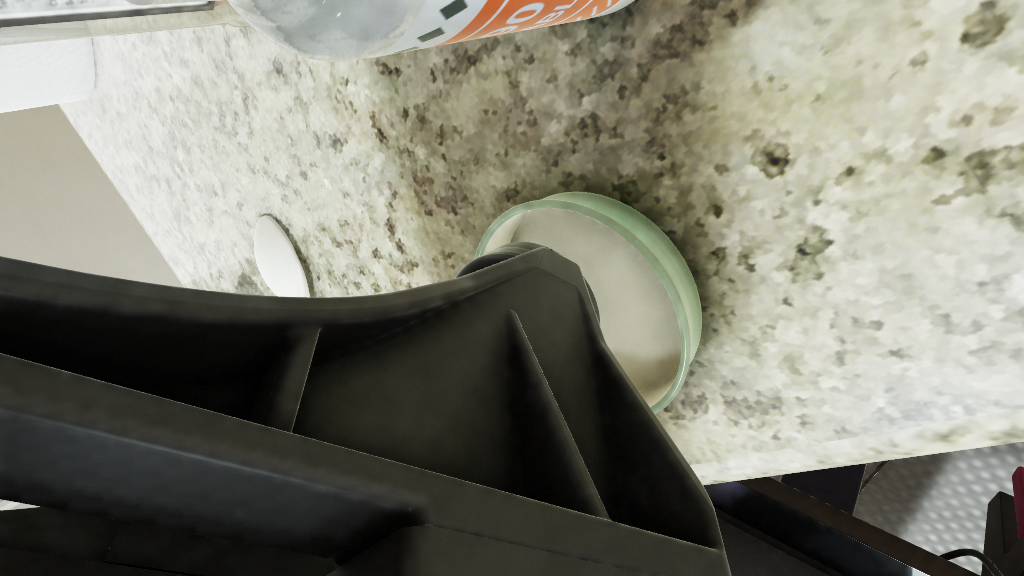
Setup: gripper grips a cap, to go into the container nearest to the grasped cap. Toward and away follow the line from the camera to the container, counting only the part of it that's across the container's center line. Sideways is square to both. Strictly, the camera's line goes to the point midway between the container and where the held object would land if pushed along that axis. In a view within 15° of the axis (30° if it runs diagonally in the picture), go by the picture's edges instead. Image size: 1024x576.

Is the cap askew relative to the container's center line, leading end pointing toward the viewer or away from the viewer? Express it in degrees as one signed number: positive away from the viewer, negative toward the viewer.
9
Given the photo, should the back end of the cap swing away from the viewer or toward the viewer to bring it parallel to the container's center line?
away
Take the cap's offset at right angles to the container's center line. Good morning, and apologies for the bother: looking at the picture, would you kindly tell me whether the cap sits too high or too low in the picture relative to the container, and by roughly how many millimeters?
Too high, by 8 mm
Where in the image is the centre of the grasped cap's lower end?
(533, 311)
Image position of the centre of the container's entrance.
(567, 320)
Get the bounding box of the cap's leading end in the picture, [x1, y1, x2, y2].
[473, 241, 601, 376]
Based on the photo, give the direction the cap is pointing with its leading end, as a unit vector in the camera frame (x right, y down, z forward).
[0.51, -0.34, 0.79]
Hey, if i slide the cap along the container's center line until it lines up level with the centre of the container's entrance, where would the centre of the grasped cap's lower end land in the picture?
(557, 292)
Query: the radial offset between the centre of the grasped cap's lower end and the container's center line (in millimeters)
9
